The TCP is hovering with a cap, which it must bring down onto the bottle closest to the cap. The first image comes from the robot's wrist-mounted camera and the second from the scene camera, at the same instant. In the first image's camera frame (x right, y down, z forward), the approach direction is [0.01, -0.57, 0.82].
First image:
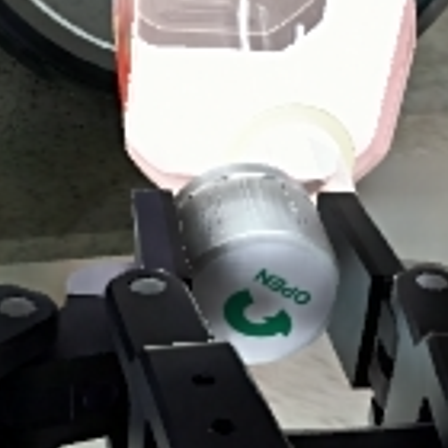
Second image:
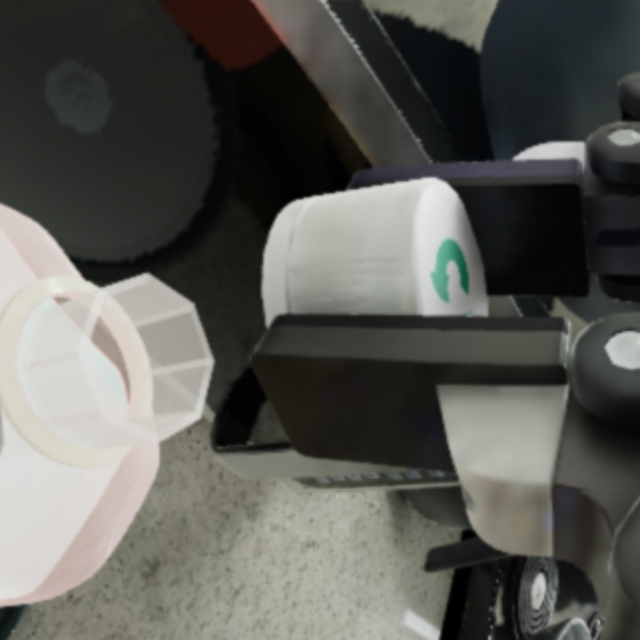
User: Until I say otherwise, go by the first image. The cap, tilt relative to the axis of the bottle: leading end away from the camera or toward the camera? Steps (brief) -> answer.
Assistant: If it were straight, the cap would be seen about 40° from end-on
It's seen about 34° from end-on
Its tail end leans 40 - 34 = 6° toward the camera, so its leading end points away from the camera
Answer: Away
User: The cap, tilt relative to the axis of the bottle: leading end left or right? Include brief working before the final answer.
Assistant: Leading end at (237, 231)
20 mm back along its center line: (253, 293)
If it were straight, that would be at (249, 302)
The difference has a component of 5.4 px right
At about 5.62 px/mm, that's 5.4 / 5.62 = 1.0 mm
Its tail end leans asin(1.0 / 20) = 3° that way, so its leading end points left
Answer: Left
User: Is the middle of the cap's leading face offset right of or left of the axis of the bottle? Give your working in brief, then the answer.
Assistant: Leading end at (237, 231), bottle at (306, 220)
Gap along the axis ≈ 16.3 mm
Pushed straight on, it lands at (228, 181)
Its miss has a component of 67.4 px left
Scale that way ≈ 4.65 px/mm
Offset = 67.4 / 4.65 = 14.5 mm
Answer: Left
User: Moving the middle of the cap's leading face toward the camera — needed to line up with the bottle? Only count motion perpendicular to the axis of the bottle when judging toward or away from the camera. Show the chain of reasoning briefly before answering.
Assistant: The first image: leading end at (237, 231), bottle at (306, 220)
The second image: leading end at (318, 303), bottle at (150, 357)
Let g be the gap along the axis, d the offset away from the first image's camera, and s the offset to the right in the first image
s ≈ -14.5 mm
In the first image it looks -1.6 mm out along the axis: 0.65 g + 0.76 d + 0.04 s = -1.6
In the second image it looks 26.5 mm out along the axis: 0.63 g - 0.62 d - 0.47 s = 26.5
Solving: g = 16.2 mm, d = -15.2 mm
Answer: No
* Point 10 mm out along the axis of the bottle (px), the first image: (315, 250)
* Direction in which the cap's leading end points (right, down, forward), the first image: [0.00, -0.48, 0.88]
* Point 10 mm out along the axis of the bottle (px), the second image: (196, 346)
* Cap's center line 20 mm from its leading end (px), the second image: (439, 288)
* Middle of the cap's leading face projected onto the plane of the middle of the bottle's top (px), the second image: (242, 322)
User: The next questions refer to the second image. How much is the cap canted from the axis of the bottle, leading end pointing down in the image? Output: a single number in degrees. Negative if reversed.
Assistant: -6
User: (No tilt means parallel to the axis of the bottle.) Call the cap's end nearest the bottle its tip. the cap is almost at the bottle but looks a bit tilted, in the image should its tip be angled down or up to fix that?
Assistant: its tip should be angled down.
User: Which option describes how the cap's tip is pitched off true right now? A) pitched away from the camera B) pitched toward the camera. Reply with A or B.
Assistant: B
